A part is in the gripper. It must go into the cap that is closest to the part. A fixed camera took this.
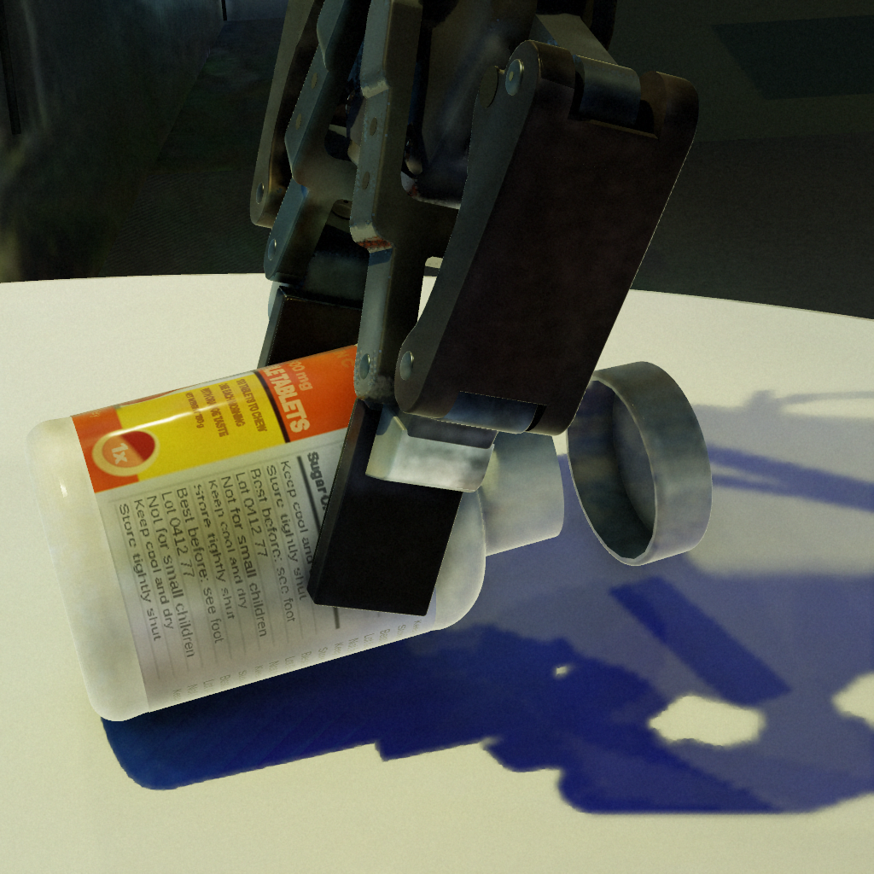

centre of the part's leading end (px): (530, 450)
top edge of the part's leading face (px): (507, 363)
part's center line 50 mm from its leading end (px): (282, 516)
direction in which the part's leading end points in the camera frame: [0.95, -0.25, 0.21]

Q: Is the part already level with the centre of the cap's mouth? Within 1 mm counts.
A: no
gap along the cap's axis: 18 mm
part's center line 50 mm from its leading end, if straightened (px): (287, 510)
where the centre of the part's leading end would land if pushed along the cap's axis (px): (613, 429)

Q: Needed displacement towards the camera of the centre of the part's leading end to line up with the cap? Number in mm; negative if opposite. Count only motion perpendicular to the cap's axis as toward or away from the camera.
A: -6

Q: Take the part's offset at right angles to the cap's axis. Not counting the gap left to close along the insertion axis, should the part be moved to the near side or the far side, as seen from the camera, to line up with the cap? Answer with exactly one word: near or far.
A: far

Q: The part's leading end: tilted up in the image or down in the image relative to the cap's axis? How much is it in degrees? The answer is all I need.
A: up, 1°

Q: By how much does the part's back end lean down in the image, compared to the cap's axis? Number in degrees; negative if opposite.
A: 1

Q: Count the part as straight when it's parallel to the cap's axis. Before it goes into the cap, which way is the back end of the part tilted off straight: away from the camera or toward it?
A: The back end is tilted 8° away from the camera.

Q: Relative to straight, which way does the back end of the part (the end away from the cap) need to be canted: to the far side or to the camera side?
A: Camera side
